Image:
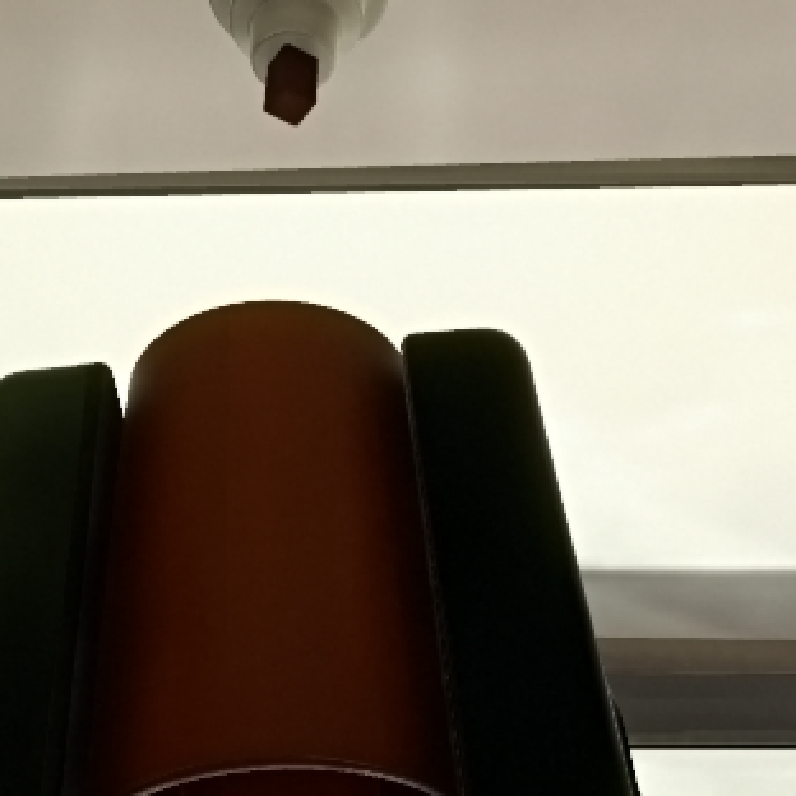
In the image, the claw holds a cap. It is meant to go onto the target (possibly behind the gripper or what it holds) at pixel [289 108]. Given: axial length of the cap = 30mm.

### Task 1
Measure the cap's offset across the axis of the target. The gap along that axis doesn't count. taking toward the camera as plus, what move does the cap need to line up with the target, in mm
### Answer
-3 mm

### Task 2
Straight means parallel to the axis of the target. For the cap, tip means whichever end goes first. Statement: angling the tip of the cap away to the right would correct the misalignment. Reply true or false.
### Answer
true

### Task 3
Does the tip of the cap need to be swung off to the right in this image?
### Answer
Yes.

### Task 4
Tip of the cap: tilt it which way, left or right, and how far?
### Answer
5° to the right
